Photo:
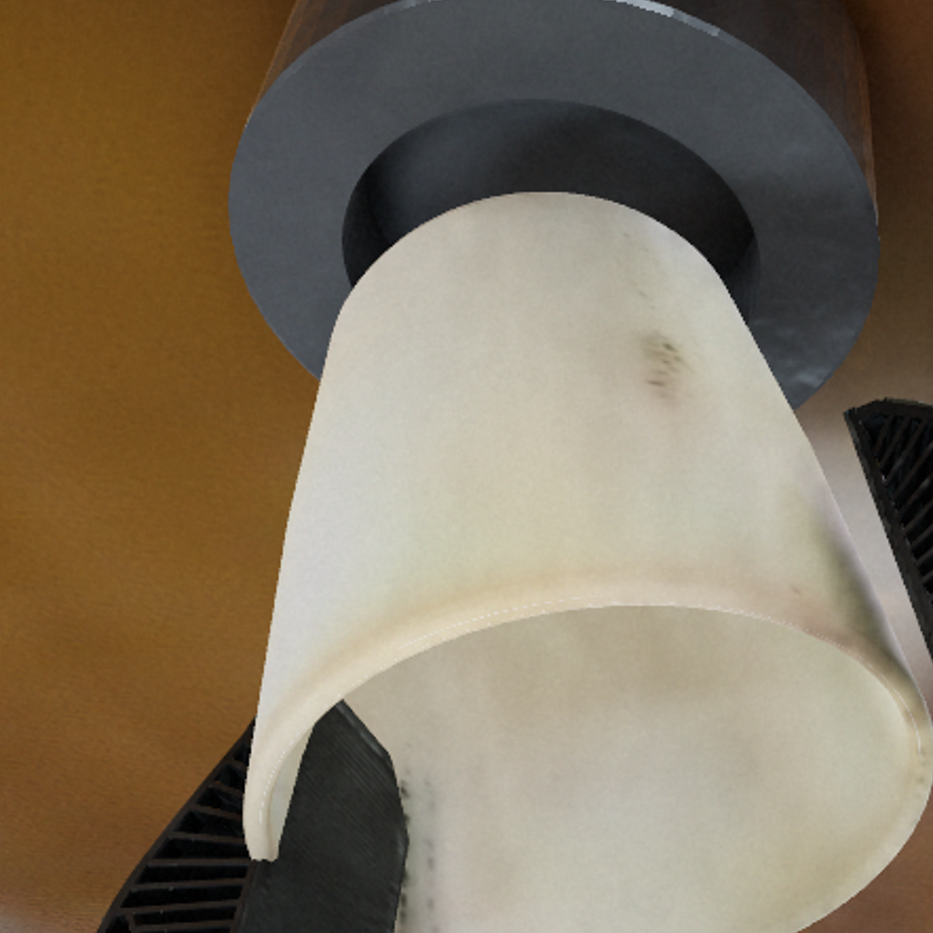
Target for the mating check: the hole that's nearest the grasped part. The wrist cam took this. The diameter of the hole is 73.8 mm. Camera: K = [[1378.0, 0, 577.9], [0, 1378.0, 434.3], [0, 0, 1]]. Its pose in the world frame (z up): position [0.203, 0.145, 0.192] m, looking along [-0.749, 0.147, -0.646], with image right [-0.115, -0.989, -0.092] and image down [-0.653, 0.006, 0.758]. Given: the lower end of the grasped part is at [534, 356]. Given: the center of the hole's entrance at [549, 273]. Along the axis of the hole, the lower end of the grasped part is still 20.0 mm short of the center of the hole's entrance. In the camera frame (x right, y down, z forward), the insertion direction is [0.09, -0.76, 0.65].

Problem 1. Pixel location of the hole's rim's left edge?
[341, 240]
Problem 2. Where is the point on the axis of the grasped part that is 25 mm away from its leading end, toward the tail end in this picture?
[547, 455]
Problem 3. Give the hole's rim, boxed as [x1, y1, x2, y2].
[342, 98, 760, 412]
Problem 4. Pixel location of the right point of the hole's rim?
[755, 306]
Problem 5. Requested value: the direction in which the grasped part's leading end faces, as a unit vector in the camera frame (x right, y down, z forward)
[-0.10, -0.65, 0.75]
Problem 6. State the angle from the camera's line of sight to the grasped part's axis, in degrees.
37.9
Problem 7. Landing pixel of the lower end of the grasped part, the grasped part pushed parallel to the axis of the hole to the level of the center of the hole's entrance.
[547, 274]
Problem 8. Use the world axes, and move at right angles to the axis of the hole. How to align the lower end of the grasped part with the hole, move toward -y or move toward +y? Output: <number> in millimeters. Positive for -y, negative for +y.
0.5
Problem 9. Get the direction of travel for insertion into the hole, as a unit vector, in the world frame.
[0.00, 0.00, -1.00]
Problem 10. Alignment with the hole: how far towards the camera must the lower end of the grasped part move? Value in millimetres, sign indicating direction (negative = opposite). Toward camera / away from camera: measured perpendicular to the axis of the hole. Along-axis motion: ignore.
0.4
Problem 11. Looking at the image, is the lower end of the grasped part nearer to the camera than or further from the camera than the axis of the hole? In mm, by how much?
0.4 mm further
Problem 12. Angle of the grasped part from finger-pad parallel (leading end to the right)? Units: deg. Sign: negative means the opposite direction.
1.0
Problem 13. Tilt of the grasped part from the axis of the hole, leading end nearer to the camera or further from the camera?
Further
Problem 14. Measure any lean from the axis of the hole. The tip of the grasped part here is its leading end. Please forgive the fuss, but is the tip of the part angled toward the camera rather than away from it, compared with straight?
No
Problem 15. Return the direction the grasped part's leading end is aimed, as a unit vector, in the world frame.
[-0.12, 0.21, -0.97]
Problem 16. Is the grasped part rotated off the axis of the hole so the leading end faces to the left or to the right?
Left
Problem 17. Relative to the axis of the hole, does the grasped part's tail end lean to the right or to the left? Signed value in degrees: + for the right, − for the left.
10.0
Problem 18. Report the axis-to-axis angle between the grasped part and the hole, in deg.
14.1
